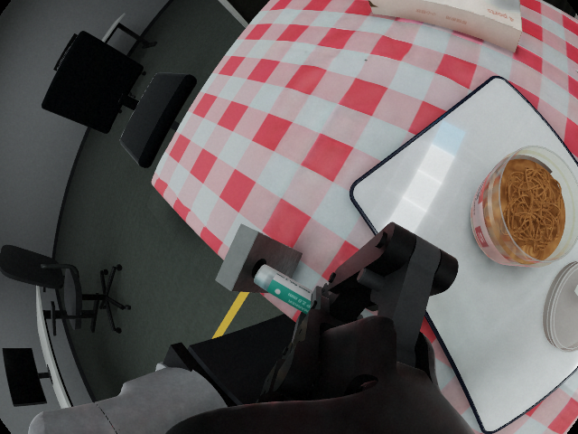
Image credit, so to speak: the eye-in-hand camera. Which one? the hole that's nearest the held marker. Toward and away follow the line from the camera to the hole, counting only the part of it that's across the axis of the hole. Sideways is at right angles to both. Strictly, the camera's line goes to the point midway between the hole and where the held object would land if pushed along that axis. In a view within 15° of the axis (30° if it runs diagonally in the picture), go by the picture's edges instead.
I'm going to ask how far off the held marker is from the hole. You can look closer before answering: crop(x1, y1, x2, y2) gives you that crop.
crop(200, 220, 300, 320)
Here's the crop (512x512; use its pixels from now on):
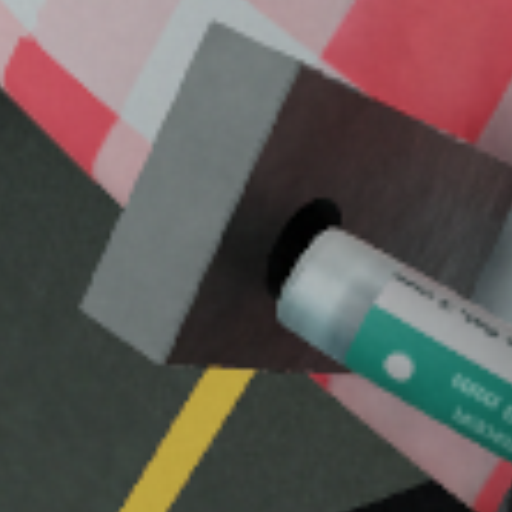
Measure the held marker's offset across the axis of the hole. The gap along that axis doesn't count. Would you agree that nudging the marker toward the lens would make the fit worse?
Yes
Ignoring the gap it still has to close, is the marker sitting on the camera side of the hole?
Yes
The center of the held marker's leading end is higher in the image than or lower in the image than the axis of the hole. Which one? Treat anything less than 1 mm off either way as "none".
Lower
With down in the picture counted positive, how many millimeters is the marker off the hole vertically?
2.7 mm
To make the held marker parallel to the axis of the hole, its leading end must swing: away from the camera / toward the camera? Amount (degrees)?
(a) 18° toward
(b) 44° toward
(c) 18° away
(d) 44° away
c
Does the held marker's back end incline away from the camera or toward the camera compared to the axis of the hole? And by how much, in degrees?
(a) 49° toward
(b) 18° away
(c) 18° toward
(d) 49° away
b
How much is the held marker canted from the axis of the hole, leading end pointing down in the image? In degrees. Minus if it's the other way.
-2
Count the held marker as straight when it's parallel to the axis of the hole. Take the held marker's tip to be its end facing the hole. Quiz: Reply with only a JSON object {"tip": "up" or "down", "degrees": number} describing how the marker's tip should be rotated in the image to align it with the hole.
{"tip": "down", "degrees": 2}
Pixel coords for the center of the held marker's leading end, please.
[302, 271]
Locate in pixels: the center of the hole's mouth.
[304, 250]
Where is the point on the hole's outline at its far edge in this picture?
[328, 264]
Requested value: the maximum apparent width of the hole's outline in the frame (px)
116 px
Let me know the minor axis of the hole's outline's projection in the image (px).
58 px
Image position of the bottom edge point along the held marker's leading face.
[273, 318]
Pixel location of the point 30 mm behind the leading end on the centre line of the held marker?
[490, 382]
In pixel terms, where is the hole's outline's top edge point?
[333, 200]
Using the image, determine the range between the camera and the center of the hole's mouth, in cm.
18.2 cm
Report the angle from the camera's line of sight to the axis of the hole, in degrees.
60°
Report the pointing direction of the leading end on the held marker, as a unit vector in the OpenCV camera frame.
[-0.86, -0.46, 0.21]
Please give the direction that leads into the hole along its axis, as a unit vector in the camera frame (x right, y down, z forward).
[-0.82, -0.32, 0.48]
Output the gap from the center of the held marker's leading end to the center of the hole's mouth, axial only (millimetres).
5.6 mm
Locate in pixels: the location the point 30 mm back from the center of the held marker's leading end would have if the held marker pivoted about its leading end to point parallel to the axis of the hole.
[482, 369]
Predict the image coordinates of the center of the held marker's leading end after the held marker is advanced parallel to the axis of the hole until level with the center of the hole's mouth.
[271, 254]
